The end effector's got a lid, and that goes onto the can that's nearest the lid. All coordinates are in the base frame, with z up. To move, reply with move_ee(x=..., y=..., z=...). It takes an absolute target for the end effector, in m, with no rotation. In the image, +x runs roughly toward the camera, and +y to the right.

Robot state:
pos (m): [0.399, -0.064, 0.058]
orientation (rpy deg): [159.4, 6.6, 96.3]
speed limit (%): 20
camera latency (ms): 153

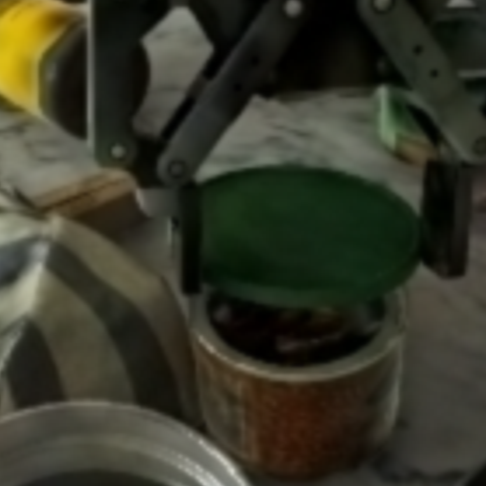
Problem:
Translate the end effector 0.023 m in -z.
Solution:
move_ee(x=0.399, y=-0.064, z=0.035)
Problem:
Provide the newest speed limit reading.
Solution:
20%
